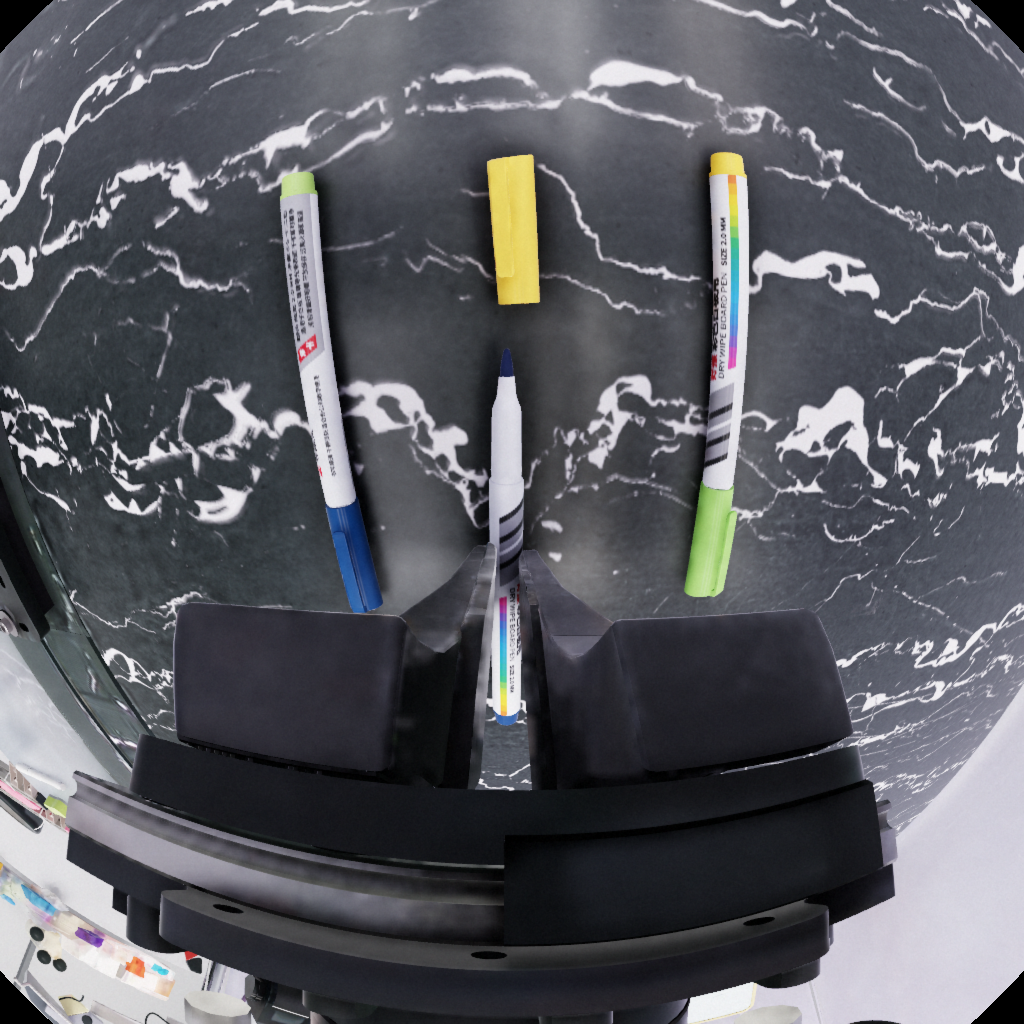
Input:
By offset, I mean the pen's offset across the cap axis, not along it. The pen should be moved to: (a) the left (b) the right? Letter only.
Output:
b

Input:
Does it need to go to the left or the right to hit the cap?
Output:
right

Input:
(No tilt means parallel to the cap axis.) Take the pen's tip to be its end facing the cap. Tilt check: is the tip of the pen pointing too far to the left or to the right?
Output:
right

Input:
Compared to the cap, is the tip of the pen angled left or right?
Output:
Right.

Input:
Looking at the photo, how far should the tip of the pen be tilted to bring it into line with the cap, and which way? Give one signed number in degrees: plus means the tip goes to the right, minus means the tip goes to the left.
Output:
-4°
